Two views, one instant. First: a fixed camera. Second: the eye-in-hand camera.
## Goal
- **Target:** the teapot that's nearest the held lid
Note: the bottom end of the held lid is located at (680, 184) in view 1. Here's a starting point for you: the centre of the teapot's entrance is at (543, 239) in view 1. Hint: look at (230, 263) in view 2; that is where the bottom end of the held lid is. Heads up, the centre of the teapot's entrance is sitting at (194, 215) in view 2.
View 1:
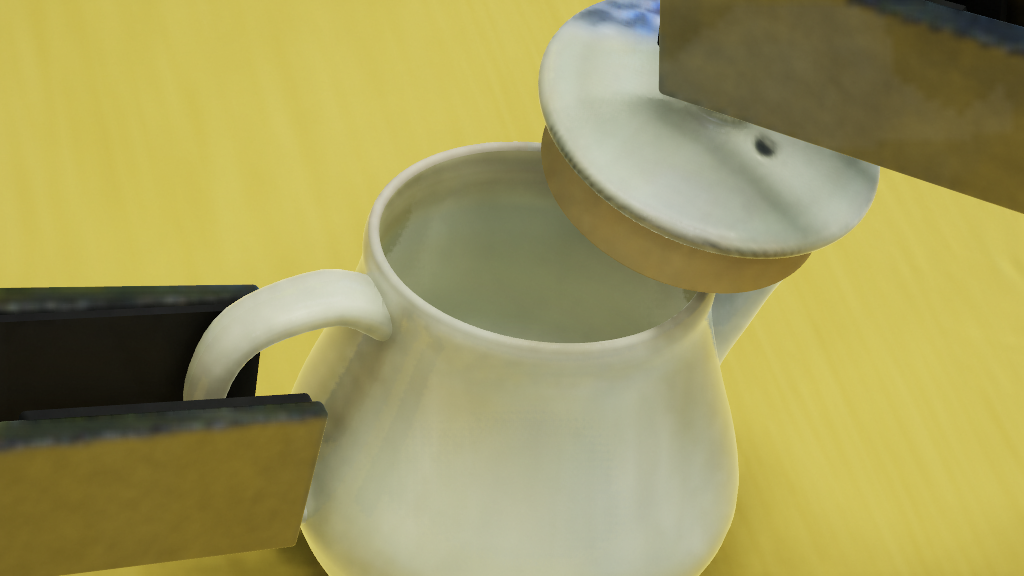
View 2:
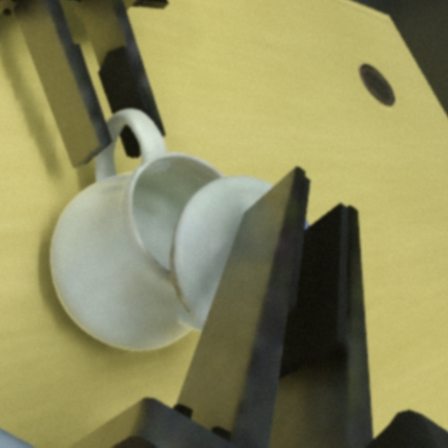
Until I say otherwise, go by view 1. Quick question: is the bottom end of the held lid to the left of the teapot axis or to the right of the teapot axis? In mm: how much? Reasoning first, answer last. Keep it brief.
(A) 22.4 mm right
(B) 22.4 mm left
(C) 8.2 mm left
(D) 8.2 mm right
Leading end at (680, 184), teapot at (543, 239)
Gap along the axis ≈ 9.0 mm
Pushed straight in, it lands at (673, 225)
Its miss has a component of 125.9 px to the right
Scale that way ≈ 5.62 px/mm
Offset = 125.9 / 5.62 = 22.4 mm
Answer: A

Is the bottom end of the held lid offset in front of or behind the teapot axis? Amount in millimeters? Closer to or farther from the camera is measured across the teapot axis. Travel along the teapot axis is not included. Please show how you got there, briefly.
View 1: leading end at (680, 184), teapot at (543, 239)
View 2: leading end at (230, 263), teapot at (194, 215)
Let g be the gap along the axis, d the offset away from view 1's camera, and s the offset to the right in view 1
s ≈ 22.4 mm
In view 1 it looks 13.5 mm out along the axis: 0.81 g + 0.58 d - 0.01 s = 13.5
In view 2 it looks 23.8 mm across the axis (down is positive): 0.7 d + 0.71 s = 23.8
Solving: g = 8.9 mm, d = 11.3 mm
Answer: behind, 11.3 mm

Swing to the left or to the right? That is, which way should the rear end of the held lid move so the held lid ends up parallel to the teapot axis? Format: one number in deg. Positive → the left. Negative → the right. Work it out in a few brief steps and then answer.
Leading end at (680, 184)
10 mm back along its center line: (699, 145)
If it were straight, that would be at (689, 137)
The difference has a component of 11.2 px to the right
At about 5.7 px/mm, that's 11.2 / 5.7 = 2.0 mm
Its rear end leans asin(2.0 / 10) = 12° that way, so its leading end points to the left
Answer: +12

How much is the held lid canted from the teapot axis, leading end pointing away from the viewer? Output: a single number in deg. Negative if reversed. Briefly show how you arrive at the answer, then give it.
Leading end at (680, 184)
10 mm back along its center line: (699, 145)
If it were straight, that would be at (689, 137)
The difference has a component of 4.4 px toward the viewer
At about 3.14 px/mm, that's 4.4 / 3.14 = 1.4 mm
Its rear end leans asin(1.4 / 10) = 8° that way, so its leading end points away from the viewer
Answer: +8
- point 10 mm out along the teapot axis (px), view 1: (550, 193)
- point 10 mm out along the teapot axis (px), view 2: (208, 205)
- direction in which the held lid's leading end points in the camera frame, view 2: [-0.46, 0.38, 0.80]
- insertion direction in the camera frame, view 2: [-0.58, 0.51, 0.64]
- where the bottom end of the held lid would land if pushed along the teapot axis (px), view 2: (217, 271)

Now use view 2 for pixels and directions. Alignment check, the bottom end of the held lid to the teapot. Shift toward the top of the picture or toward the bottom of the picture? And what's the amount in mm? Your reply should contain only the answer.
up, 24.4 mm

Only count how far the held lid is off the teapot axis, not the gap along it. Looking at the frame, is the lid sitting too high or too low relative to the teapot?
Too low
